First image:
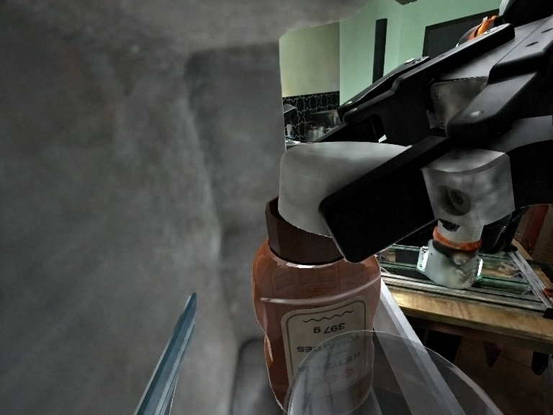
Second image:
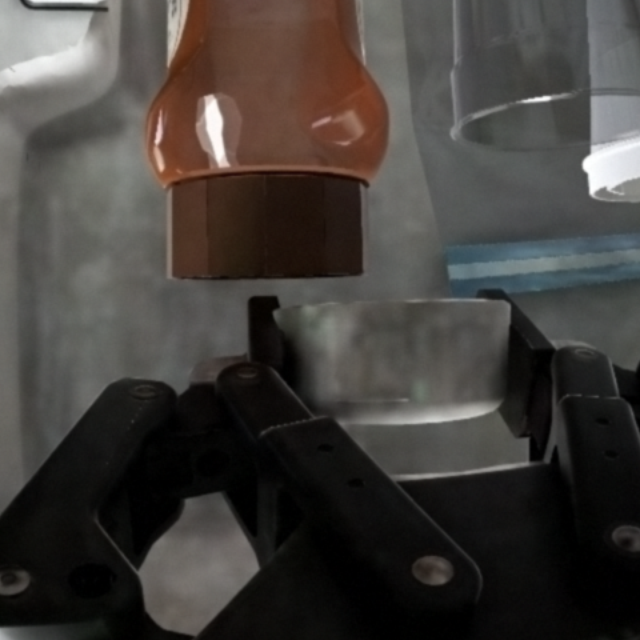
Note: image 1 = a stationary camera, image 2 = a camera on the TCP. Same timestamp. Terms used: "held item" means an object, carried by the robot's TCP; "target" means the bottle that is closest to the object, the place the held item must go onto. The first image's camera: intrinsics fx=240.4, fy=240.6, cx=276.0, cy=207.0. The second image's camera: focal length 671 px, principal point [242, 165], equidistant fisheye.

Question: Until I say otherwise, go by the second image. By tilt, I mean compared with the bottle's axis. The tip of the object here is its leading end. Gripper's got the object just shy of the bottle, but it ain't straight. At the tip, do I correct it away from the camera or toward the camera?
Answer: Toward
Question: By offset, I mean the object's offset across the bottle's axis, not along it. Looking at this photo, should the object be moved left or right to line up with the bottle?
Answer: It should be moved left.
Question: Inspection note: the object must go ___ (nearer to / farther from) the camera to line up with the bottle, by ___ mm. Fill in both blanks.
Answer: Farther from, 3.1 mm
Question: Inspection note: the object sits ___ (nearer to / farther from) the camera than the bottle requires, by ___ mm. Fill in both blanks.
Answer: Nearer to, 3.1 mm
